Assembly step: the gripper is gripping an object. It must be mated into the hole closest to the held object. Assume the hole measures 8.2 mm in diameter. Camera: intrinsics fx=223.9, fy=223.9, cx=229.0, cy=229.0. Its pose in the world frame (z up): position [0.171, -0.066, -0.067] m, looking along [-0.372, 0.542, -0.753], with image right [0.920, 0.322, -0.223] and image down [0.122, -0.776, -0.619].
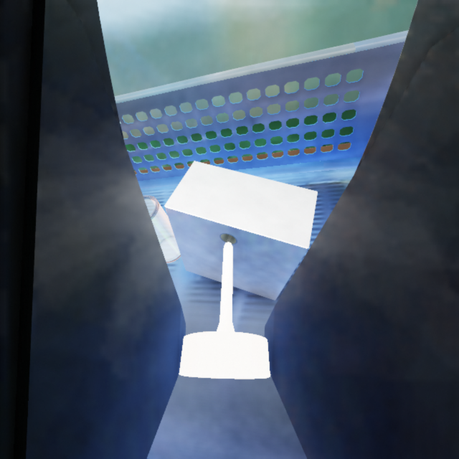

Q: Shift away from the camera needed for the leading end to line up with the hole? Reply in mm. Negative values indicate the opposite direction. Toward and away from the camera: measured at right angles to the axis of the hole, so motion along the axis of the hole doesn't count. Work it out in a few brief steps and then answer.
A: Leading end at [228, 243], hole at [228, 238]
Gap along the axis ≈ 0.7 mm
Pushed straight in, it lands at [228, 242]
Its miss has a component of 3.4 px farther from the camera
Scale that way ≈ 0.99 px/mm
Offset = 3.4 / 0.99 = 3.4 mm
So: -3.4
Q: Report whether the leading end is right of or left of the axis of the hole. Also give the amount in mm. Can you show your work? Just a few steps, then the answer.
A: Leading end at [228, 243], hole at [228, 238]
Gap along the axis ≈ 0.7 mm
Pushed straight in, it lands at [228, 242]
Its miss has a component of 1.7 px right
Scale that way ≈ 1.97 px/mm
Offset = 1.7 / 1.97 = 0.9 mm
So: Right, 0.9 mm
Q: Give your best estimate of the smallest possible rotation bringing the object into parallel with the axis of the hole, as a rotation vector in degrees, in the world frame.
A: [-3, 0, -17]
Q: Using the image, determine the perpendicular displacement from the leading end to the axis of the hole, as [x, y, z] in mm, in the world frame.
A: [0.7, 0.0, 3.5]
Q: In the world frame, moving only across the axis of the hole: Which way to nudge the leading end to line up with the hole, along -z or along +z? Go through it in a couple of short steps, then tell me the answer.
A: Move right ≈ -0.9 mm, along [0.90, 0.00, -0.43]
Move farther from the camera ≈ -3.5 mm, along [-0.43, 0.00, -0.90]
z: -0.9 × -0.43 + -3.5 × -0.9 = 3.5 mm
So: +z
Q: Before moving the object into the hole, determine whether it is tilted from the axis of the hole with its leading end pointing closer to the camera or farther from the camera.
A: Farther
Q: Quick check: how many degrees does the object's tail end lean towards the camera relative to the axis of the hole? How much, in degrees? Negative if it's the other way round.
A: +4
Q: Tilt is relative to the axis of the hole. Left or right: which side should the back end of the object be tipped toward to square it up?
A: Left
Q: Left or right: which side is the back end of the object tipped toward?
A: Right
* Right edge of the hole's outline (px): [236, 242]
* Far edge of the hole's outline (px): [226, 242]
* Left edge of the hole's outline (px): [220, 235]
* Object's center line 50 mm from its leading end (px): [224, 354]
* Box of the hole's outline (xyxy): [220, 233, 236, 243]
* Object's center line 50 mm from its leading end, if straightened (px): [186, 347]
